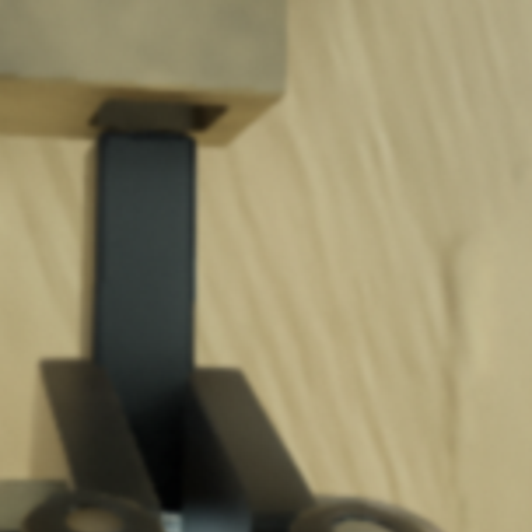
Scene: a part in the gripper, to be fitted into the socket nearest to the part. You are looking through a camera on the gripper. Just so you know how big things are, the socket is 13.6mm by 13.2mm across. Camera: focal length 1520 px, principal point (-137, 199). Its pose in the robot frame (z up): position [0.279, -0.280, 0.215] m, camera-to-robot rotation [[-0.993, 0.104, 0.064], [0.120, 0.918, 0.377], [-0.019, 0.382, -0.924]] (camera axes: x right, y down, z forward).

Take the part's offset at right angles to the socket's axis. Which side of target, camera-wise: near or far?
Far.

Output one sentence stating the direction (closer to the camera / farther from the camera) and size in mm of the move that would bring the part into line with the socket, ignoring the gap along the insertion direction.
Move it 7.5 mm closer to the camera.

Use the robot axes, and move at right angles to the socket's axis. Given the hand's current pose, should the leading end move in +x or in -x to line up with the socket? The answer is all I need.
-x

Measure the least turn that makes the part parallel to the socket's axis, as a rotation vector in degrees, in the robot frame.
[0, 0, 0]

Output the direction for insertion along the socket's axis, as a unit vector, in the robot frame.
[-0.15, -0.83, -0.54]

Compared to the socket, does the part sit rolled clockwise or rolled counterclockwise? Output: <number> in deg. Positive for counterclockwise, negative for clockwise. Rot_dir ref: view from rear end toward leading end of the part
1.1

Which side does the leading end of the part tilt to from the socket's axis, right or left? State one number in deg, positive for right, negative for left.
-0.5

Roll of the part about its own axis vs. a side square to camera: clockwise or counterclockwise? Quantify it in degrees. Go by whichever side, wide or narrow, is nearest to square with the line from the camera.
9.6 degrees clockwise
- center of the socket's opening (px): (156, 116)
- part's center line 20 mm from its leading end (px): (137, 314)
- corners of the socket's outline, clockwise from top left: (104, 98), (232, 105), (203, 132), (85, 125)
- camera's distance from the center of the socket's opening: 17.1 cm
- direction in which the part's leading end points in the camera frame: [0.05, -0.98, 0.18]
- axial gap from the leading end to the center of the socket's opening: 1.1 mm
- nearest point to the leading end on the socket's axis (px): (156, 125)
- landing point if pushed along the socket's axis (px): (140, 131)
